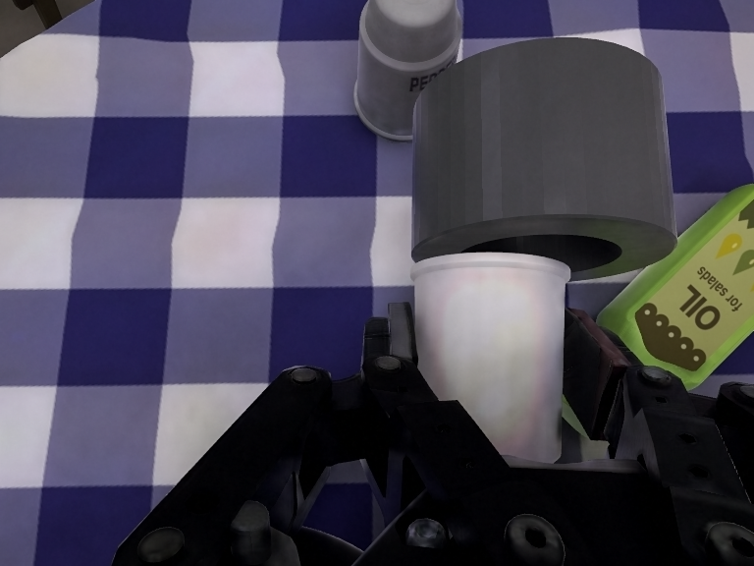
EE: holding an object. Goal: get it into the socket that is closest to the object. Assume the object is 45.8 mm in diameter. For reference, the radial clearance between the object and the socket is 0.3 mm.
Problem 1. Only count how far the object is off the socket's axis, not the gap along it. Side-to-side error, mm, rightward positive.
-13.8 mm

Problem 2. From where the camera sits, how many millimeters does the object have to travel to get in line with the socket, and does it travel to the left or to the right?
13.8 mm, to the right
